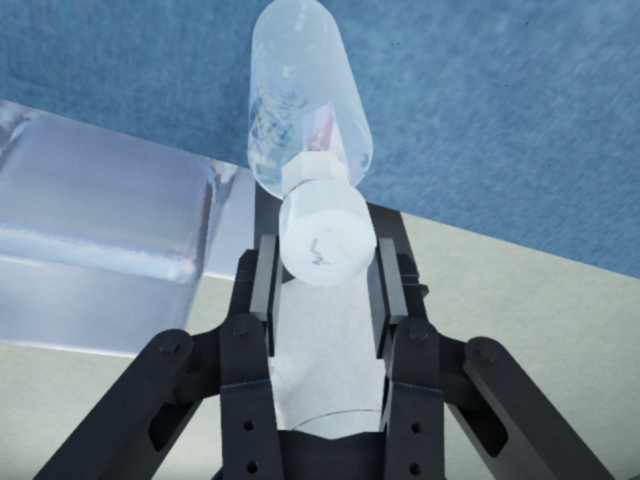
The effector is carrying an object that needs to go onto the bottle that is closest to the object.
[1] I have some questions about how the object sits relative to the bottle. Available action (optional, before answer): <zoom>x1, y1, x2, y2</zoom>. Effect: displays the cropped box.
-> <zoom>280, 120, 420, 260</zoom>
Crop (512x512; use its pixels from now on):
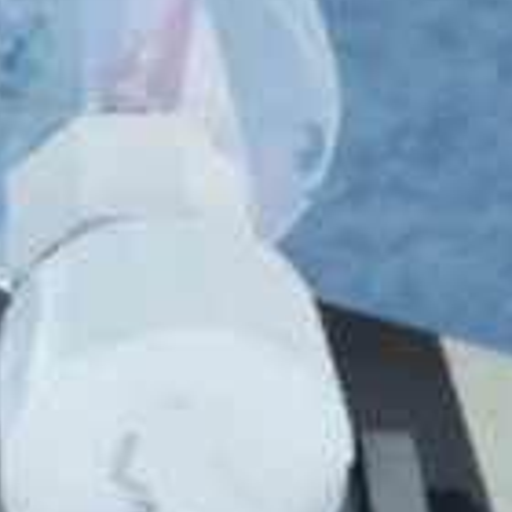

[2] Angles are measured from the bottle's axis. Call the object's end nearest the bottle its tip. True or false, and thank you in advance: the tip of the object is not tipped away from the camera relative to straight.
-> False

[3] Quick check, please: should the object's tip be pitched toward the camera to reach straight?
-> Yes

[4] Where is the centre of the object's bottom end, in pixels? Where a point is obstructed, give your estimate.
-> x=158, y=349

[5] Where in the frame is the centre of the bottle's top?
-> x=138, y=315

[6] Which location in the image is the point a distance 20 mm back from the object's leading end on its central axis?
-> x=177, y=473

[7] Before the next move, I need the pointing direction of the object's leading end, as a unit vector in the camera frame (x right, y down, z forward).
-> [-0.08, -0.62, 0.78]

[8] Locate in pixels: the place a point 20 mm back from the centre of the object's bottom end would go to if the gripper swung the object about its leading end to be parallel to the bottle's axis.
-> x=177, y=493

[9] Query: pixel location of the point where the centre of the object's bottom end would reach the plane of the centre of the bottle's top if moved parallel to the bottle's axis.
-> x=154, y=316
